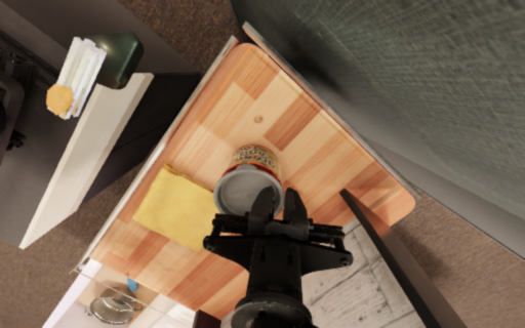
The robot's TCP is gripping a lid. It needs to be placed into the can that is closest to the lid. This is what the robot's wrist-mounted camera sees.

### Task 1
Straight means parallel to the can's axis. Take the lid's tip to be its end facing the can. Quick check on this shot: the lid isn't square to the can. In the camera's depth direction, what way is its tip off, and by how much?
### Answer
Toward the camera, 5°
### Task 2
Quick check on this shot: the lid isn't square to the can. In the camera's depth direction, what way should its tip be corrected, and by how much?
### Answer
Away from the camera, 5°
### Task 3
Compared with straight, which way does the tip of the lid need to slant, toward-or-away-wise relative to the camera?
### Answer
Away from the camera
